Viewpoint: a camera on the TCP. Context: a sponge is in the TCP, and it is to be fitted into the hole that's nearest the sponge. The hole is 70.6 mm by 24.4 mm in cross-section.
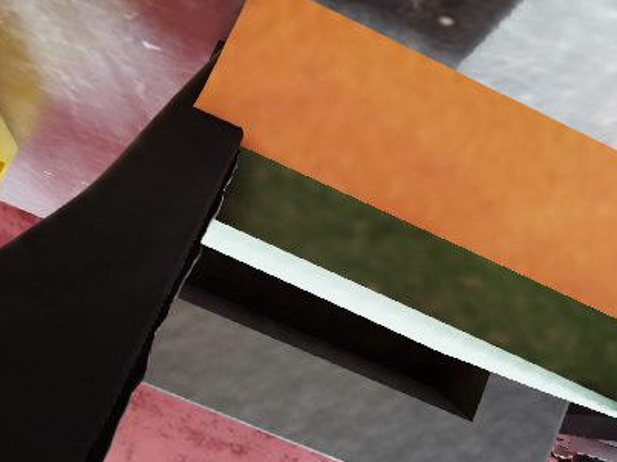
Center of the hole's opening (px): (349, 309)
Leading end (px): (316, 237)
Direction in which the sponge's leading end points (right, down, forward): [-0.23, 0.17, 0.96]
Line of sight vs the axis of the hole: 13°
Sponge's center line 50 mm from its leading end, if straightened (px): (360, 261)
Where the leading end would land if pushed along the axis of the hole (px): (312, 235)
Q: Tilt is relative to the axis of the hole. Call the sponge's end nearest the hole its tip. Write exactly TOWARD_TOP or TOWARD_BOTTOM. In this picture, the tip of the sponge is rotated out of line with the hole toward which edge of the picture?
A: TOWARD_BOTTOM
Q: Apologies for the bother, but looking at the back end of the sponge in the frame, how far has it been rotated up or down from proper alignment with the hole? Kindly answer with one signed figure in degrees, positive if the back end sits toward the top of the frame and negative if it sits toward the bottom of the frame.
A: +4°
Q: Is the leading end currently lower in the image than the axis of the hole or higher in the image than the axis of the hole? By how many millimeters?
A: Higher, 16.1 mm
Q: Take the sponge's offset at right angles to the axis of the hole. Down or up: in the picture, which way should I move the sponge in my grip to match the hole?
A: down
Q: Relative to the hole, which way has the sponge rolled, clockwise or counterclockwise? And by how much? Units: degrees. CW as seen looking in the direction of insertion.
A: Clockwise, 1°
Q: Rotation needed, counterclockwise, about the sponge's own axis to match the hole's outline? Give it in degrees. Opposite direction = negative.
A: 1
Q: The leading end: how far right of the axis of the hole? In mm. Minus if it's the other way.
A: -8.3
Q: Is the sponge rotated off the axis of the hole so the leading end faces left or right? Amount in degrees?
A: Left, 3°
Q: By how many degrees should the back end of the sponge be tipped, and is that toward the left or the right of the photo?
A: 3°, toward the left.
